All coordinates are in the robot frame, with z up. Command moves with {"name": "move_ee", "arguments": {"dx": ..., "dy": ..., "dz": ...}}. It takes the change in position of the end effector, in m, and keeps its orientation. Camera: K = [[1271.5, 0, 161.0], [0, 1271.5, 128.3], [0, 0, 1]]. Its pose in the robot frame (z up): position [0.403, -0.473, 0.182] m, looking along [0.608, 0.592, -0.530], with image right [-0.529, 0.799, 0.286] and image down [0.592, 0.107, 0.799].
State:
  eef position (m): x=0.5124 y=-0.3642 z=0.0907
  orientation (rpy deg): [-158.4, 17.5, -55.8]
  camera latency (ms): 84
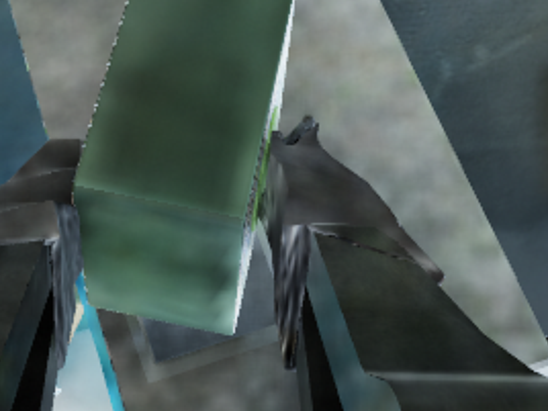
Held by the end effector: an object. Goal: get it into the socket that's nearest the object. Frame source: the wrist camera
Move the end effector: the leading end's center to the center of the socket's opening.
{"name": "move_ee", "arguments": {"dx": 0.0042, "dy": 0.0032, "dz": 0.0002}}
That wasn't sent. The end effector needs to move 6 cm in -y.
{"name": "move_ee", "arguments": {"dx": 0.0000, "dy": -0.0600, "dz": 0.0000}}
